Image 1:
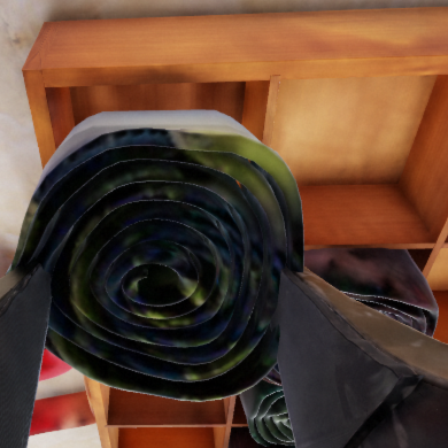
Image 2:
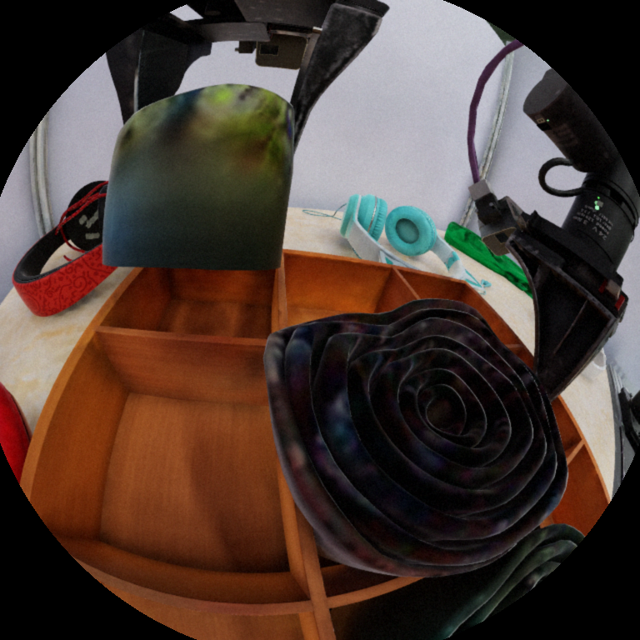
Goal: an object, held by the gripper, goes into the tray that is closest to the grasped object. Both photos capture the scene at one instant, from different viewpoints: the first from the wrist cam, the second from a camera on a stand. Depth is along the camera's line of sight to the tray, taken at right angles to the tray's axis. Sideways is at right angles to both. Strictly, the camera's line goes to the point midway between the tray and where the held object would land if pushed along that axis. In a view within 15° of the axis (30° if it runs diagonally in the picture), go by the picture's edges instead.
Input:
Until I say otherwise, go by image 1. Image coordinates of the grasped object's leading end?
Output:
(158, 209)
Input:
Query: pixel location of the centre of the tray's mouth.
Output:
(158, 176)
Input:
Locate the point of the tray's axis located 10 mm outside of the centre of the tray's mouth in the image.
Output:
(159, 191)
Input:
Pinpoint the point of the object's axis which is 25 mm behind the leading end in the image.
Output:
(157, 233)
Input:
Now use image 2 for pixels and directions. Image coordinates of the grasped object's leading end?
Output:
(195, 258)
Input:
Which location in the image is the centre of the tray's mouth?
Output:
(201, 278)
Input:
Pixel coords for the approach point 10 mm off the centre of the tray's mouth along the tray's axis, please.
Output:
(200, 261)
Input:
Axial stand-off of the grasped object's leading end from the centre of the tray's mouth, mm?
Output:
14.2 mm
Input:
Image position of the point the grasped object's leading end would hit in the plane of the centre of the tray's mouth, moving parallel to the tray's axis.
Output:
(198, 284)
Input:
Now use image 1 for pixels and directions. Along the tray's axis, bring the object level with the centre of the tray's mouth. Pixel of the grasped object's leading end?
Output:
(158, 188)
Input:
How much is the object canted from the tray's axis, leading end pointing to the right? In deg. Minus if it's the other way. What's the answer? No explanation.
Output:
+1
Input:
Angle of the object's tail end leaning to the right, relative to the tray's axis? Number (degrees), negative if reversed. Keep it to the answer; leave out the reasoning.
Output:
-1
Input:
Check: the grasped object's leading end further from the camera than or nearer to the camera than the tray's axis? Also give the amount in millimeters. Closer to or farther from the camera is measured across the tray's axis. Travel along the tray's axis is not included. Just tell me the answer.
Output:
further, 5.9 mm
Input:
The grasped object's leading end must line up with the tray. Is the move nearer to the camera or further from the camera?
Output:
nearer
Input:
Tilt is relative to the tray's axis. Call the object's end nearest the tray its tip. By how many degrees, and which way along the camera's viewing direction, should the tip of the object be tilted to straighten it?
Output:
20° toward the camera
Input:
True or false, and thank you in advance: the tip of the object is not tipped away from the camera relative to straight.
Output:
False
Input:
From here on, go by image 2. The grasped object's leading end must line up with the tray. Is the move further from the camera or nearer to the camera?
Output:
further
